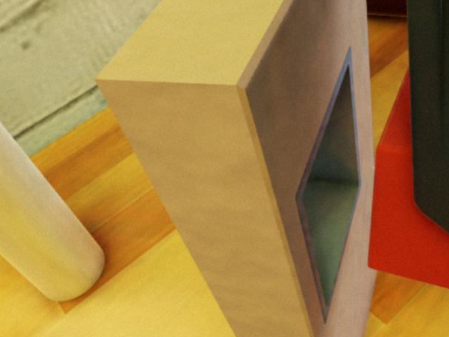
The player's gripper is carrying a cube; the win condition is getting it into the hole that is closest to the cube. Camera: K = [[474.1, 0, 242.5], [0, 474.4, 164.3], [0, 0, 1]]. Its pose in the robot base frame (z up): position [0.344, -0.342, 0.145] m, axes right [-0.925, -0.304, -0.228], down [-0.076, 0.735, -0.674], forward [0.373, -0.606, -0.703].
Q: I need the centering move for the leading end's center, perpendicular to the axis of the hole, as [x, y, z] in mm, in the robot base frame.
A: [0.3, 8.6, 1.4]
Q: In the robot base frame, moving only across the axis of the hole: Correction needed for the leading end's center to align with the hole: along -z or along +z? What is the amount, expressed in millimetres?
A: +z, 1.4 mm
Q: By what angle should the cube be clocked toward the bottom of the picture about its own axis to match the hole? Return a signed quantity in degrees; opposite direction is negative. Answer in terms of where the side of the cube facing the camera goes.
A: +8
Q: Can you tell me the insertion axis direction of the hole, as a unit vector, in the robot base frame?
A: [1.00, -0.04, 0.00]
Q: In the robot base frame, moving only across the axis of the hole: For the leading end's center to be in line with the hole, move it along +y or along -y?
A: +y
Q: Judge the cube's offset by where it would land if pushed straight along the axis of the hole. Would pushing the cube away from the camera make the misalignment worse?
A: Yes
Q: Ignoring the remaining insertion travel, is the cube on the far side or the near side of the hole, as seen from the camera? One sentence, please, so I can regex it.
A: It is on the far side.
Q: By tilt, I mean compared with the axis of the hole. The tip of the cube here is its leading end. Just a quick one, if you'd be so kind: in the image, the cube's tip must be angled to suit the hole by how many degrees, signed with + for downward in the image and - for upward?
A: +5°
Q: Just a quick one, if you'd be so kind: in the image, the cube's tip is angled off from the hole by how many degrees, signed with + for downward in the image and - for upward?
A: -5°
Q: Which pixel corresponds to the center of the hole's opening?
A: x=337, y=189
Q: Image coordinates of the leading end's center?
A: x=386, y=166
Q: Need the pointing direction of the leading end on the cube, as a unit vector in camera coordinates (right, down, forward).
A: [-0.90, -0.18, 0.39]
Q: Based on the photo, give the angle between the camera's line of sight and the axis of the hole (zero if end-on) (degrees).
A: 78 degrees
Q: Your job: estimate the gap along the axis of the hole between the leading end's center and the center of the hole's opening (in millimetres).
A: 8.0 mm
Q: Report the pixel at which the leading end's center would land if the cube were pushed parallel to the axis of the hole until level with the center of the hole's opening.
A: x=347, y=162
